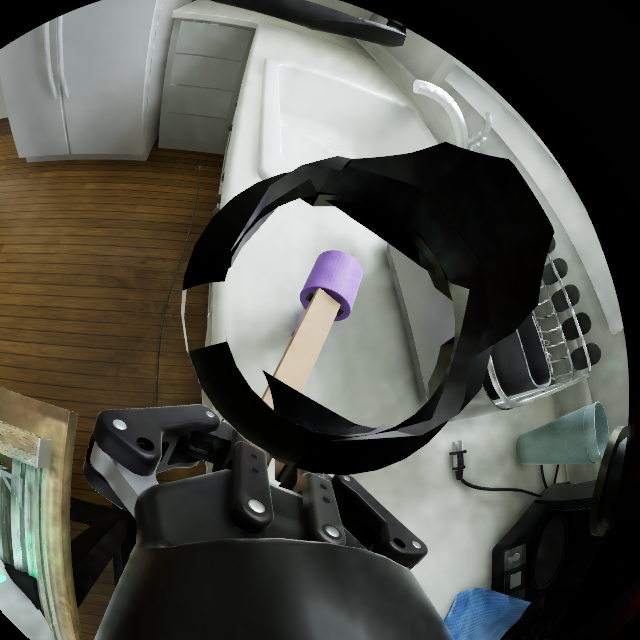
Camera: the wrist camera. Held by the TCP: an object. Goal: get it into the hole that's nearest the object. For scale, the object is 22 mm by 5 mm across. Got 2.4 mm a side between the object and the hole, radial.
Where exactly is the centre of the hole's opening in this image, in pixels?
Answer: (324, 305)
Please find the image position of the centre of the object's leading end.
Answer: (328, 297)
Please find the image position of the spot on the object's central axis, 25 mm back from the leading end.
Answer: (316, 322)
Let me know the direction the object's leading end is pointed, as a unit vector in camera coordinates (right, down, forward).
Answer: [0.36, -0.77, 0.53]
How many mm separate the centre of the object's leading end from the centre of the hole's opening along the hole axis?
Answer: 1.9 mm
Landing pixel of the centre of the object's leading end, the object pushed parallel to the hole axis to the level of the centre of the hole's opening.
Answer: (329, 295)
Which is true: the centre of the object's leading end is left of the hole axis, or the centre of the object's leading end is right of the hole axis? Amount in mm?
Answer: 0.7 mm right
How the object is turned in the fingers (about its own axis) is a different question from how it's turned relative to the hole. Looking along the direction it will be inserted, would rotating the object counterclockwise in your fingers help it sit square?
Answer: Yes
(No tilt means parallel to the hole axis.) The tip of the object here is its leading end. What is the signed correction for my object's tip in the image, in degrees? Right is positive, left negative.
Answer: -3°
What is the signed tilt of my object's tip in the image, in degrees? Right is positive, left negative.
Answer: 3°
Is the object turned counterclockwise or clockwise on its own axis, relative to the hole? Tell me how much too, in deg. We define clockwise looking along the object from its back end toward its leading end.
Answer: 12° clockwise
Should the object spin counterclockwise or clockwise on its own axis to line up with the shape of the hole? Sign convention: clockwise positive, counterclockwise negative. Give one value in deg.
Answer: -12
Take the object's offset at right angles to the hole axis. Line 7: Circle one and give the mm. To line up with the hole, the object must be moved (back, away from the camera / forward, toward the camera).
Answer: Back, away from the camera, 14.3 mm
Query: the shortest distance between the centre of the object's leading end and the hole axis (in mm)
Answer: 14.3
